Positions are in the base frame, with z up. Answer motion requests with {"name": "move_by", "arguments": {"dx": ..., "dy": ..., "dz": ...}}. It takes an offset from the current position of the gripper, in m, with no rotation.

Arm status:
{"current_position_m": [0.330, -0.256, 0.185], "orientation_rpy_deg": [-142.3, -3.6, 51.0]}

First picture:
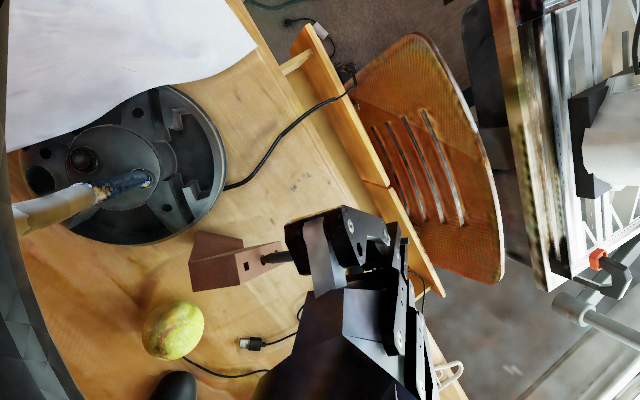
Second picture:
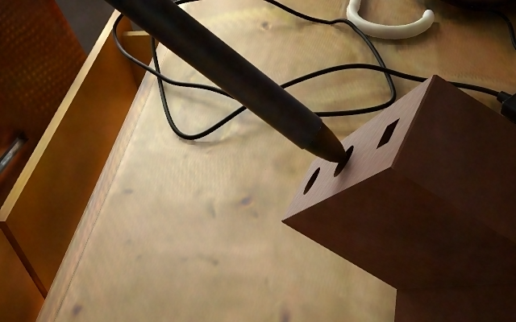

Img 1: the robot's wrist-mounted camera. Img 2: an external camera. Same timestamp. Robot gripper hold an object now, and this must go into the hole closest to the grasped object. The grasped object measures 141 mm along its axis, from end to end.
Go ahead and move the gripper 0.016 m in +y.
{"name": "move_by", "arguments": {"dx": 0.000, "dy": 0.016, "dz": 0.000}}
